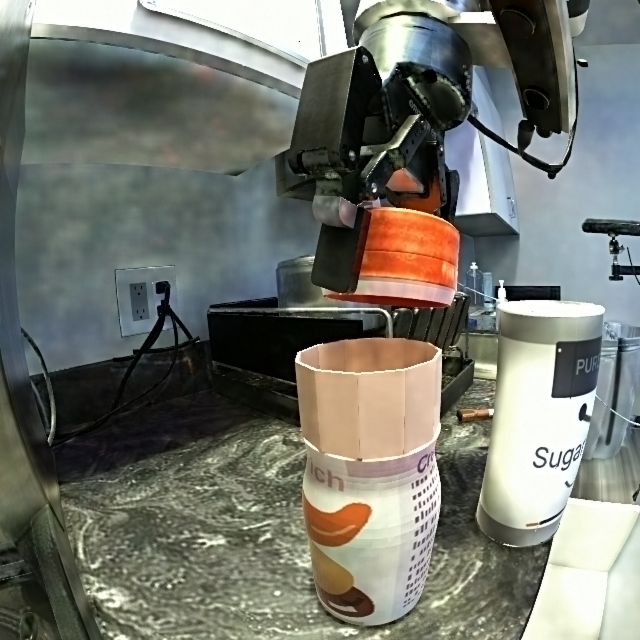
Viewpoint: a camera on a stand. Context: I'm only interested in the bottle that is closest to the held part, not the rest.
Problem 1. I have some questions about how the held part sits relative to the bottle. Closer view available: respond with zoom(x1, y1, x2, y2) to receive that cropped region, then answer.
zoom(240, 160, 490, 410)
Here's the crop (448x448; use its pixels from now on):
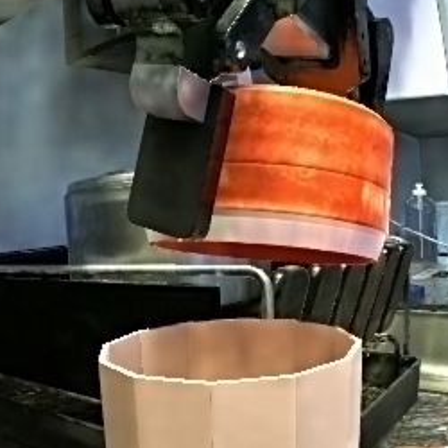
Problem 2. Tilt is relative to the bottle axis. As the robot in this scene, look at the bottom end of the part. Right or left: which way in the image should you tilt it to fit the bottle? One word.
right
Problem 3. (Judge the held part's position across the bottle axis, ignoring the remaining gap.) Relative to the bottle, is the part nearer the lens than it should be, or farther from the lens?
Farther
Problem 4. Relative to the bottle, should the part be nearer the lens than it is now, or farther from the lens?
Nearer
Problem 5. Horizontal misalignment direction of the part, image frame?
right
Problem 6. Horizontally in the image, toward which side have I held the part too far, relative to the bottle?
The right.
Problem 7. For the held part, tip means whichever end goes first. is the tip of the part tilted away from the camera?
no
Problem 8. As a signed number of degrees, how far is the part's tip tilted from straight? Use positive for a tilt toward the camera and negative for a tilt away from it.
+8°
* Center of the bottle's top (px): [230, 343]
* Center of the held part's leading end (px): [262, 253]
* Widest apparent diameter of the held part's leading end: 231 px
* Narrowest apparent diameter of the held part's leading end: 17 px
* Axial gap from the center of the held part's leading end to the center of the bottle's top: 20 mm
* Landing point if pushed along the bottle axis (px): [265, 320]
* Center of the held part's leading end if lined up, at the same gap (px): [226, 264]
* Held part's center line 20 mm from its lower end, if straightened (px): [258, 184]
